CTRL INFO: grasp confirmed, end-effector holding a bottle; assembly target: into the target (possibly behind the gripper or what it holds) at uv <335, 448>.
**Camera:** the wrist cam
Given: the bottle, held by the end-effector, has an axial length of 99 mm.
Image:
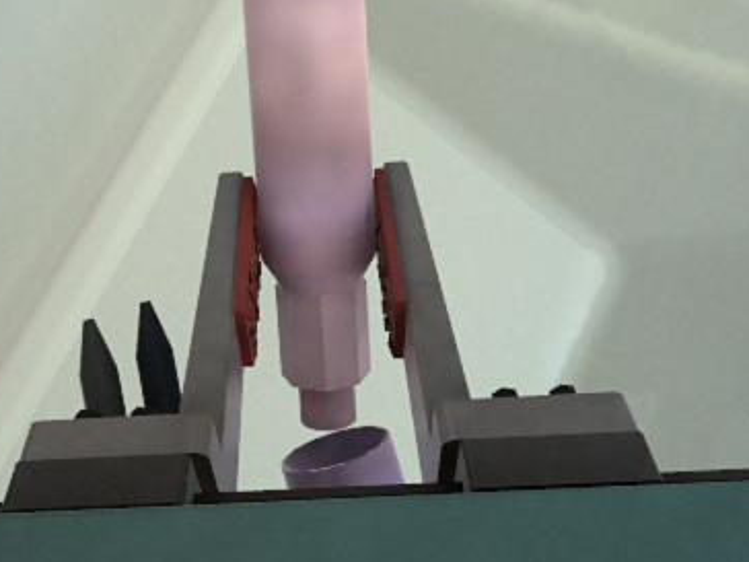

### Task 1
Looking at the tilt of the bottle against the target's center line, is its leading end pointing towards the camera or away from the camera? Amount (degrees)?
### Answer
13 degrees away

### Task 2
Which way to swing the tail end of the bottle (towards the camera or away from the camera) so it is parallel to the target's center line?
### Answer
Away

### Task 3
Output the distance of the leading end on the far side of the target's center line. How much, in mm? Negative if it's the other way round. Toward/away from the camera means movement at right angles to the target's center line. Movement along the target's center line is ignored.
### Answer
5.0

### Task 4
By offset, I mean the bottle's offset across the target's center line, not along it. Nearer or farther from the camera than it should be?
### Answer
farther

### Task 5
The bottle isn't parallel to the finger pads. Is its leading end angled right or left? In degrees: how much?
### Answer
0 degrees

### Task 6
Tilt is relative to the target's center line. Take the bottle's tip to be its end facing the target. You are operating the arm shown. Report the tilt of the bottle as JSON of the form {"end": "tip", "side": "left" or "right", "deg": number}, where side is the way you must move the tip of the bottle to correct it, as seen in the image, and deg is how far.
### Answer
{"end": "tip", "side": "right", "deg": 12}

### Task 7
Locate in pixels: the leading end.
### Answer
(328, 417)

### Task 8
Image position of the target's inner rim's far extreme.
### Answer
(331, 434)

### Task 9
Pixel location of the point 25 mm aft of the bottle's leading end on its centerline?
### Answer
(322, 314)

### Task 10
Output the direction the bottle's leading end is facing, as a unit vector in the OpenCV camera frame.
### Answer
[0.06, 0.98, 0.17]

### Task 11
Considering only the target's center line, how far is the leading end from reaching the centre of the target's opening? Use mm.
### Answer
5.6 mm

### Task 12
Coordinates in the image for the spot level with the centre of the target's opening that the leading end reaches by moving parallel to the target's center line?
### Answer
(335, 441)
